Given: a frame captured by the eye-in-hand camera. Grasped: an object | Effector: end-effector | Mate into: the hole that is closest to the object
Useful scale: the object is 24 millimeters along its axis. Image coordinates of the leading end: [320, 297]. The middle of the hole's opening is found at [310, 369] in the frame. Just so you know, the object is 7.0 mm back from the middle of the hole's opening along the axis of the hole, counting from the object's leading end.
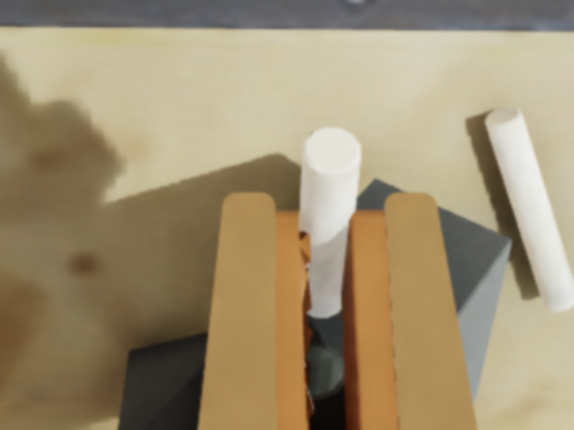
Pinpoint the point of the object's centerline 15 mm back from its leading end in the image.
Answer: [327, 208]
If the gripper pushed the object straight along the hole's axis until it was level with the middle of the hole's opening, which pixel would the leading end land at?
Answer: [315, 347]
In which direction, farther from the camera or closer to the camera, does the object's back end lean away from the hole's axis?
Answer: Closer
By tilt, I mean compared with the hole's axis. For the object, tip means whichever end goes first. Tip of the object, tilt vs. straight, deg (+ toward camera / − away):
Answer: -15°
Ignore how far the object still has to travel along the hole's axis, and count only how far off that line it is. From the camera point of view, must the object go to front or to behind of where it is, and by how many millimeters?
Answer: To front, 2.8 mm
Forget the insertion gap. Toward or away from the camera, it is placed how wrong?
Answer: Too far away from the camera
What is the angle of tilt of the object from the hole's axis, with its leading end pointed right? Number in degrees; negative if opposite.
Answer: 1
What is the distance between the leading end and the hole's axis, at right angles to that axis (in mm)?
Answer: 2.8
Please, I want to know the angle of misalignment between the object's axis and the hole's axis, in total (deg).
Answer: 15
